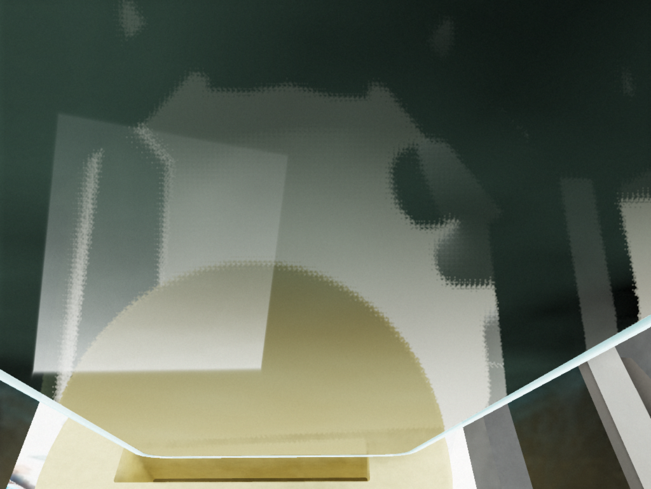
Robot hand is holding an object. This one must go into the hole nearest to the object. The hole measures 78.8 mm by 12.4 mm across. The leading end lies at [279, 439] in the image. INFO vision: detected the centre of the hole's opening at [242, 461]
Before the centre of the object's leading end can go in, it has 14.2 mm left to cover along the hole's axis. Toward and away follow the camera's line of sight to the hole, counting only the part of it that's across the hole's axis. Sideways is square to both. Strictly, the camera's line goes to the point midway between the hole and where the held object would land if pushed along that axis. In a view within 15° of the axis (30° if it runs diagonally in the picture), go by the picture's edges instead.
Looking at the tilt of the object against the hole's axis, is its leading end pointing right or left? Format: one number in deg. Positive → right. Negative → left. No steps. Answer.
-1

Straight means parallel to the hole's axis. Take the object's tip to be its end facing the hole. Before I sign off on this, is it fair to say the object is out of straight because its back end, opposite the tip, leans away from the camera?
No

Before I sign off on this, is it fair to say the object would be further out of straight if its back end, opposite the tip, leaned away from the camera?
No

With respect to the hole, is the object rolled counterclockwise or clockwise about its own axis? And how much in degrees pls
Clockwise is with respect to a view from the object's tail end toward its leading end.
counterclockwise, 2°

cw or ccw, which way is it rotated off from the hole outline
ccw

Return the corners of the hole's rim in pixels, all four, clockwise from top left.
[125, 442], [368, 440], [370, 481], [112, 482]

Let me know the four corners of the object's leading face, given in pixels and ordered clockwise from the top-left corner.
[163, 422], [392, 421], [395, 456], [158, 458]

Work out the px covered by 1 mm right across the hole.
3.4

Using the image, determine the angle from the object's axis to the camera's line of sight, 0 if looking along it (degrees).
8°

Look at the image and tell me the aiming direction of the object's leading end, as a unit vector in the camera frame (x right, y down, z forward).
[-0.09, 0.50, 0.86]

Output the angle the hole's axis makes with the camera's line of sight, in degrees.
25°

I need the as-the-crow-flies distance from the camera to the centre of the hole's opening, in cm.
16.9 cm

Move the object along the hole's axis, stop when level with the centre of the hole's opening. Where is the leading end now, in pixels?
[285, 459]

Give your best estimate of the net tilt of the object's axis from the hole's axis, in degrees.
17°

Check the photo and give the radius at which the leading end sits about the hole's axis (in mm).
13 mm
